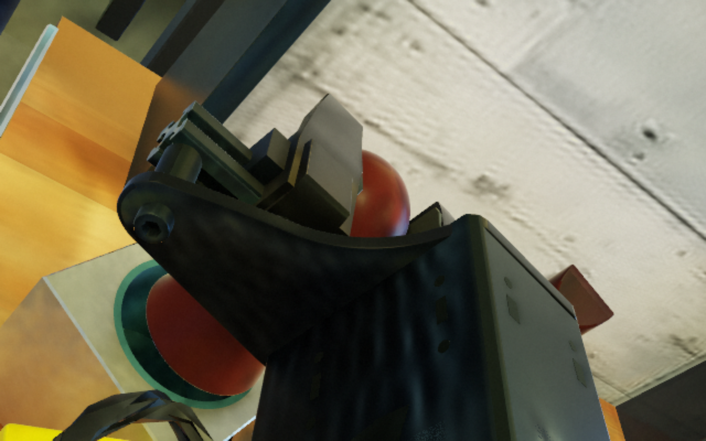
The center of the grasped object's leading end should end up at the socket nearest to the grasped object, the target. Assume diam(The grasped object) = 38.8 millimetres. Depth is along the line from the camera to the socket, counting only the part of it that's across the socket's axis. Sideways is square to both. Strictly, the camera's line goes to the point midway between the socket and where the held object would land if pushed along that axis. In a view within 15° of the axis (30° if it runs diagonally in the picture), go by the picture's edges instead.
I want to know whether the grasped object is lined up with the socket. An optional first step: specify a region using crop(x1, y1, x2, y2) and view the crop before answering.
crop(40, 21, 460, 441)
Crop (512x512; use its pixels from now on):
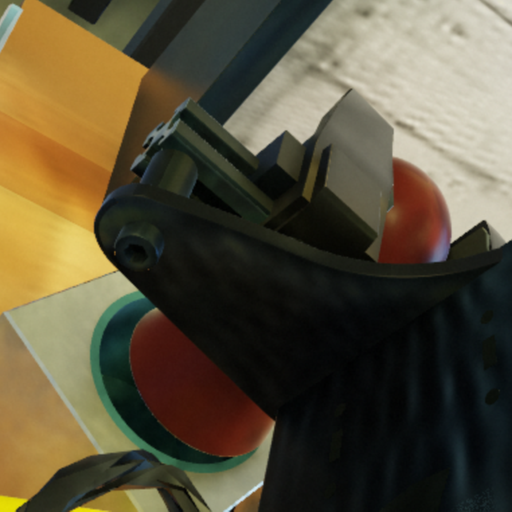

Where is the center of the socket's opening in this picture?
[186, 376]

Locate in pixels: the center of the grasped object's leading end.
[202, 379]

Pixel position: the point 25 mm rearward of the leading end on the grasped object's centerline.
[272, 319]

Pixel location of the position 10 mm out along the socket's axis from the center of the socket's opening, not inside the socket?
[209, 355]

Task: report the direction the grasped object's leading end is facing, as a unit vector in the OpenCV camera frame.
[-0.68, 0.58, 0.45]

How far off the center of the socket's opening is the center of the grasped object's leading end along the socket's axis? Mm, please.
5 mm

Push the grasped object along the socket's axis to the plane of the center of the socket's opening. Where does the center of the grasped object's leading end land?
[190, 390]

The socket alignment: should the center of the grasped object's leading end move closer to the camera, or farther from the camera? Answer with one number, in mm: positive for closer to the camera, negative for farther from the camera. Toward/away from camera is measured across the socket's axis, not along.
-2

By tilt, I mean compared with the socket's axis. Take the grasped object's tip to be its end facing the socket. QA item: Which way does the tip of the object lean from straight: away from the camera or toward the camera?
The tip leans 5° toward the camera.

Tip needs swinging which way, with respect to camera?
Away from the camera.
